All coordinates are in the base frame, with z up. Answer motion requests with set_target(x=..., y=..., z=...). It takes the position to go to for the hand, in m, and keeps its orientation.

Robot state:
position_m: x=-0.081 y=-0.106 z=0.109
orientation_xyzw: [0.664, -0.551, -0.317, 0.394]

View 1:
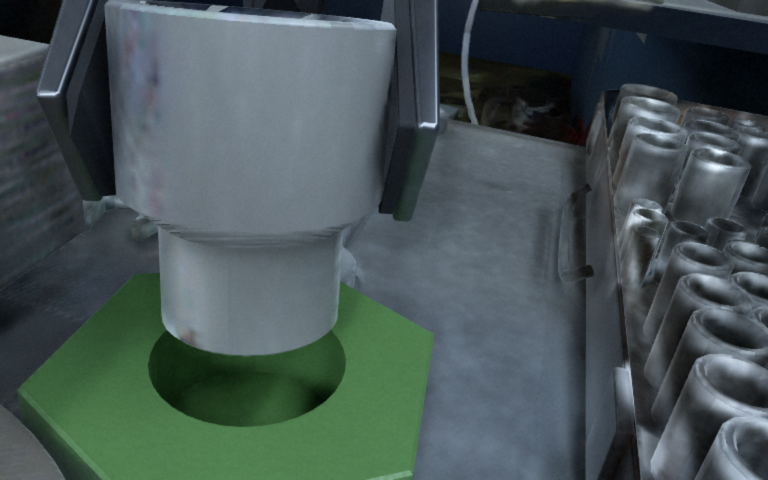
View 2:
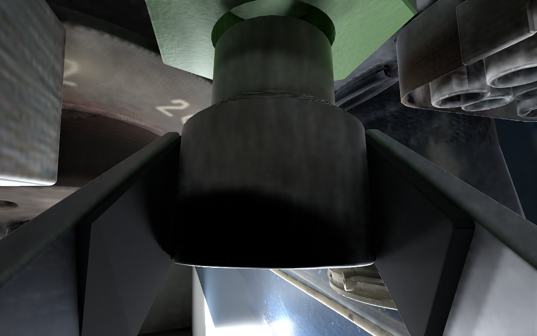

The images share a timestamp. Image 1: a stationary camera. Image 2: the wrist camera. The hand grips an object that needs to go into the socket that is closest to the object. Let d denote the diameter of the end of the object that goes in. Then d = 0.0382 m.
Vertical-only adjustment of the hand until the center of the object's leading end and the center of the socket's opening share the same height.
set_target(x=-0.081, y=-0.106, z=0.101)
